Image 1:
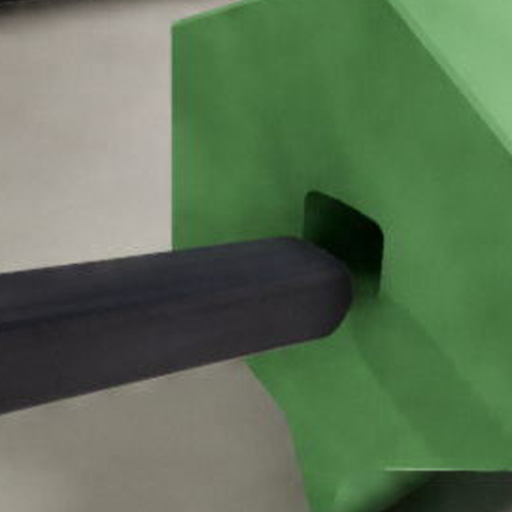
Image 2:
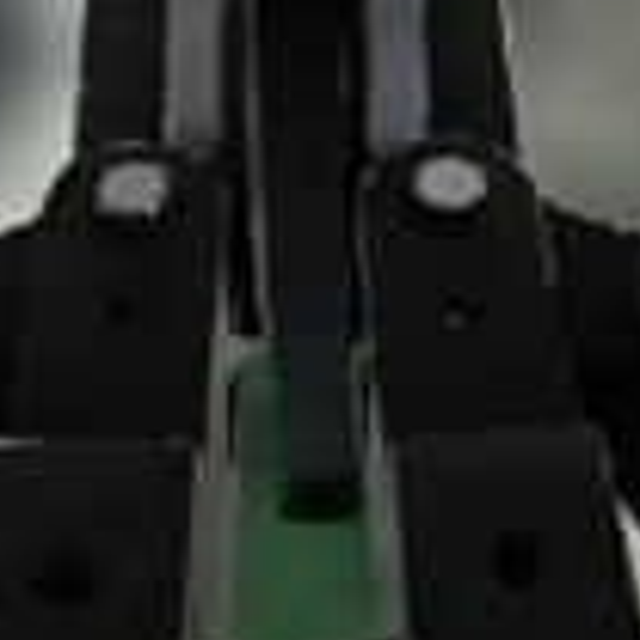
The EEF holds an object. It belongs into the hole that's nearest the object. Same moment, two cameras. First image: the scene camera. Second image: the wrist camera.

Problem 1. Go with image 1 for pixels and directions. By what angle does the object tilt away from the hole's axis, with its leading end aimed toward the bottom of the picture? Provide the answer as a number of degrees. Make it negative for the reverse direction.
9
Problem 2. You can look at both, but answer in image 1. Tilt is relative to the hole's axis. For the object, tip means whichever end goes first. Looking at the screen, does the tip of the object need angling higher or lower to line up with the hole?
Higher
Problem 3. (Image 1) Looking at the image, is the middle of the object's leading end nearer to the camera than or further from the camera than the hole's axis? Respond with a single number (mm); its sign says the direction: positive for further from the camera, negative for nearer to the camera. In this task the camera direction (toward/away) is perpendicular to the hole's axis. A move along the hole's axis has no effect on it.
2.2
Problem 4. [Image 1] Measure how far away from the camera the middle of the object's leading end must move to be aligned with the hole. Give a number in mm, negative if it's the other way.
-2.2
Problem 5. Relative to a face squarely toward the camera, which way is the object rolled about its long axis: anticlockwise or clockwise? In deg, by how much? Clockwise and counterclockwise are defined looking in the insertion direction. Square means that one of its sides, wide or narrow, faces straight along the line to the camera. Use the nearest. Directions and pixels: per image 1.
clockwise, 32 degrees
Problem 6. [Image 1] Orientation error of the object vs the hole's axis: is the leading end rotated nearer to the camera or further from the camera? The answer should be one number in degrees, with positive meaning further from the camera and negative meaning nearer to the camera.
7
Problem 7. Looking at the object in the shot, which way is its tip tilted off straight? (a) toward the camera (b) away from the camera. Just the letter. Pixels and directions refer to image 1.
b
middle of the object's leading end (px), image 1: [324, 282]
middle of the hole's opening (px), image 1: [342, 245]
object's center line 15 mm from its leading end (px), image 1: [189, 308]
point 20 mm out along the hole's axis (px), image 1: [154, 319]
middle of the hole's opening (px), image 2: [317, 492]
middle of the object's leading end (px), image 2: [317, 457]
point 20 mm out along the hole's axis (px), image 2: [311, 364]
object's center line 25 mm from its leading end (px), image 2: [312, 331]
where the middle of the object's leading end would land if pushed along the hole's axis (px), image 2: [317, 469]
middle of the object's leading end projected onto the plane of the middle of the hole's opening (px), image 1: [340, 276]
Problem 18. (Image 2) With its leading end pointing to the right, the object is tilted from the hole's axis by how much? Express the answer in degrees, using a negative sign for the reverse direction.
0
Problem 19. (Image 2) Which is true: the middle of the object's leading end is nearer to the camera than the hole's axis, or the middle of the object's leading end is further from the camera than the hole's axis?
further
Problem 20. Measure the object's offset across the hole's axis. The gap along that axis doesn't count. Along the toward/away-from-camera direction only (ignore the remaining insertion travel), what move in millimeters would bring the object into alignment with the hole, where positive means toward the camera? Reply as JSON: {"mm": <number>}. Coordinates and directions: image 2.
{"mm": 3.4}
